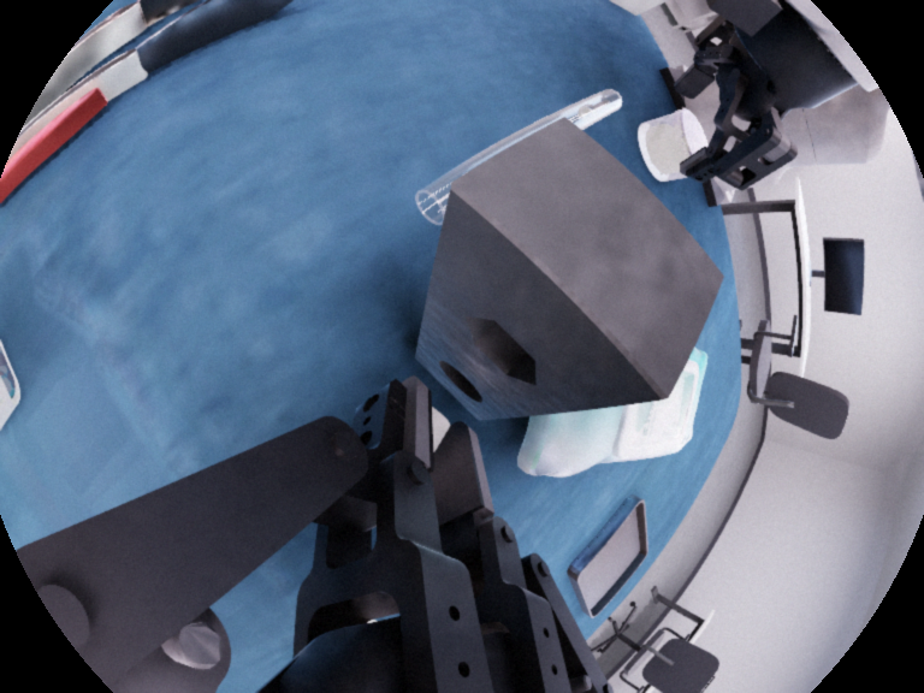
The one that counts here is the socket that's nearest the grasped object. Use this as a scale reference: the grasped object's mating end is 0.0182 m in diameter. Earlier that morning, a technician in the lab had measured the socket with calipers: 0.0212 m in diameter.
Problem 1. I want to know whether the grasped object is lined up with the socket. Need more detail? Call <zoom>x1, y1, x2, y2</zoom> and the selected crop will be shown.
<zoom>410, 320, 550, 460</zoom>
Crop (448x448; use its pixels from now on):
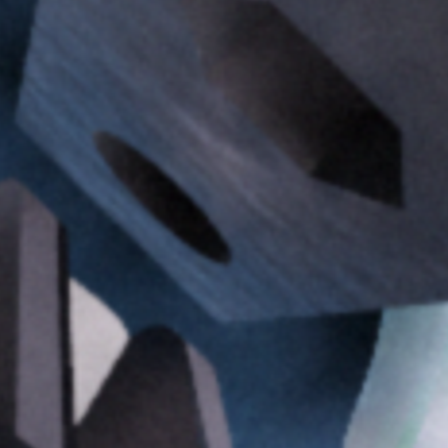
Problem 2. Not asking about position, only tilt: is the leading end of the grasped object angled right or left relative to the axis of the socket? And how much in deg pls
left, 8°
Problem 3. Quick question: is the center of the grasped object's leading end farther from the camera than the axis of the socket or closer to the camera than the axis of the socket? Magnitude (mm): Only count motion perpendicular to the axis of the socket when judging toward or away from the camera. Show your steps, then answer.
Leading end at (68, 294), socket at (161, 198)
Gap along the axis ≈ 15.2 mm
Pushed straight in, it lands at (167, 193)
Its miss has a component of 8.3 px closer to the camera
Scale that way ≈ 1.92 px/mm
Offset = 8.3 / 1.92 = 4.3 mm
Answer: closer, 4.3 mm
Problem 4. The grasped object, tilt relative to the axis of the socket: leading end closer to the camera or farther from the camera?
farther
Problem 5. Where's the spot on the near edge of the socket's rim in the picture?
(176, 183)
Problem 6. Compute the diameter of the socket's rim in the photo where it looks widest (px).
190 px
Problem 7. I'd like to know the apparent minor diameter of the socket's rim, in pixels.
40 px
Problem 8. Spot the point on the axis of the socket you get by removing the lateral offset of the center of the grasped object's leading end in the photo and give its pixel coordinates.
(65, 296)
